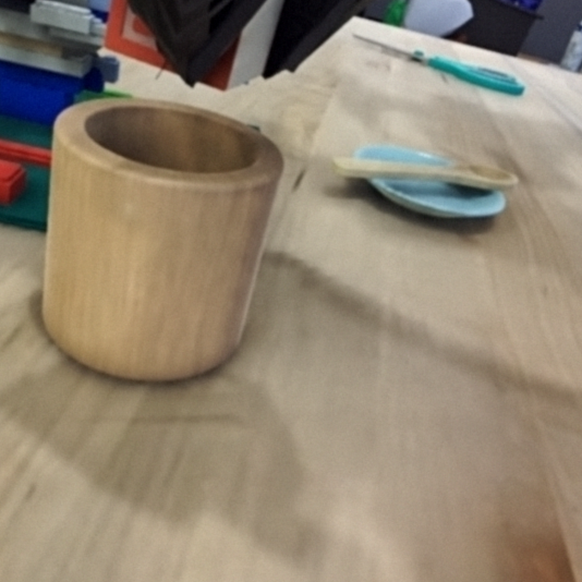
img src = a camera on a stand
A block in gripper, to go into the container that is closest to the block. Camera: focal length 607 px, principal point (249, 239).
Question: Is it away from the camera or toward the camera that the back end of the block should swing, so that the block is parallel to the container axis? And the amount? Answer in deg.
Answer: toward, 2°
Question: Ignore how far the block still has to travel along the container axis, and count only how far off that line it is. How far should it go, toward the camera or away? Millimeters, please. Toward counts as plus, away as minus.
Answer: -3.8 mm
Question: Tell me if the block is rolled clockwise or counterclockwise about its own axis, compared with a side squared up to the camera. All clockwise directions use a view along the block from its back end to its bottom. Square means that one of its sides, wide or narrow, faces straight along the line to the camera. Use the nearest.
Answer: clockwise
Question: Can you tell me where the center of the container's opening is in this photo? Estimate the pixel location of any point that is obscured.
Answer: (174, 135)
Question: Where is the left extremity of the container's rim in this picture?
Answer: (85, 118)
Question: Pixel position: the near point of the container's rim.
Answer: (168, 168)
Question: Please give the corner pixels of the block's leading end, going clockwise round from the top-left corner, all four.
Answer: (102, 48), (160, 38), (262, 75), (225, 92)
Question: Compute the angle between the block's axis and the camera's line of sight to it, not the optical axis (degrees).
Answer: 78°
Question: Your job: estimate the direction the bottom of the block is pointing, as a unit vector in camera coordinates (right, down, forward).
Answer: [-0.28, 0.86, 0.43]
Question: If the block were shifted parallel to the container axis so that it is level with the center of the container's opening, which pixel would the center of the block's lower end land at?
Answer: (176, 140)
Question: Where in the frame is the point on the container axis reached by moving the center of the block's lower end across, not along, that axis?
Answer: (186, 58)
